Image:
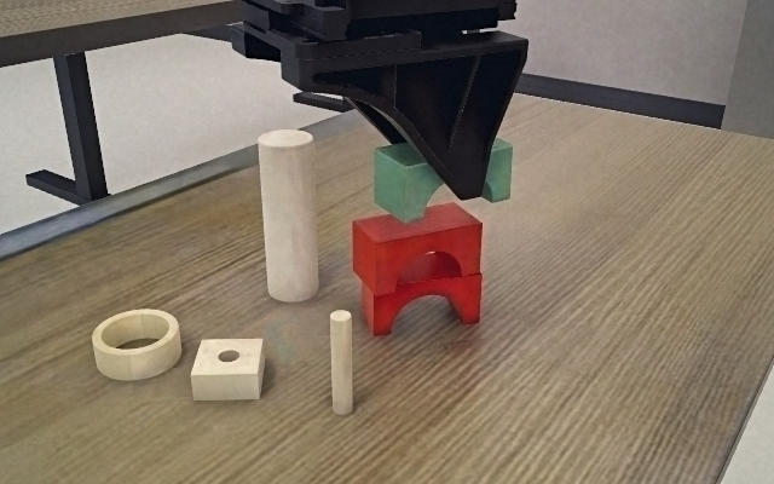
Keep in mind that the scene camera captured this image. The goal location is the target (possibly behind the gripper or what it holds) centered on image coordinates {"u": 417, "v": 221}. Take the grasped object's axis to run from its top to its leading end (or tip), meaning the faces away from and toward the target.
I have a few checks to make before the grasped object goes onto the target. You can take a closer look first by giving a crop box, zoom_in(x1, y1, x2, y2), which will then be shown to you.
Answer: zoom_in(290, 40, 580, 330)
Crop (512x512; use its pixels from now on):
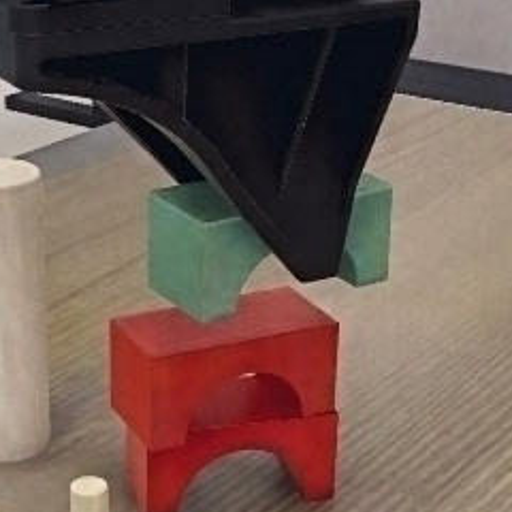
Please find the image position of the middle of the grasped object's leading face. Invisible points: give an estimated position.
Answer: (268, 284)
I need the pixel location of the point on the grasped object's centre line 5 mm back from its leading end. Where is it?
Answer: (269, 267)
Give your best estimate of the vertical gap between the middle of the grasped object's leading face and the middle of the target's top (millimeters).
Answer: 12.7 mm
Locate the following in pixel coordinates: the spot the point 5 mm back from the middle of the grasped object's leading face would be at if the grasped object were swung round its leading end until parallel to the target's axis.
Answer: (269, 267)
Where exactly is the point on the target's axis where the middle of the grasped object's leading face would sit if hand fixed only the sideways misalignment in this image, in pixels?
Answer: (226, 278)
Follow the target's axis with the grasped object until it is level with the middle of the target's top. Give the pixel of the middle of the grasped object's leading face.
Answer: (266, 326)
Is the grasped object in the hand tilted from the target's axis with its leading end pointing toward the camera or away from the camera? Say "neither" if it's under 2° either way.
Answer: neither
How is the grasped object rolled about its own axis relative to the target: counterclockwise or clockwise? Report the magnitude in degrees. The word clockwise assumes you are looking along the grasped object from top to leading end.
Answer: counterclockwise, 4°
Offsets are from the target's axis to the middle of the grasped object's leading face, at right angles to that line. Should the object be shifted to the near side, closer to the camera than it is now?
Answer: No
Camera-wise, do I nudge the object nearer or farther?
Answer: farther
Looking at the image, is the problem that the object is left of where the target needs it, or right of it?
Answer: It's right of it.
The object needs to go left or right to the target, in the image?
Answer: Left
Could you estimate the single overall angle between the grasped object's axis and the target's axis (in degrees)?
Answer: 1°
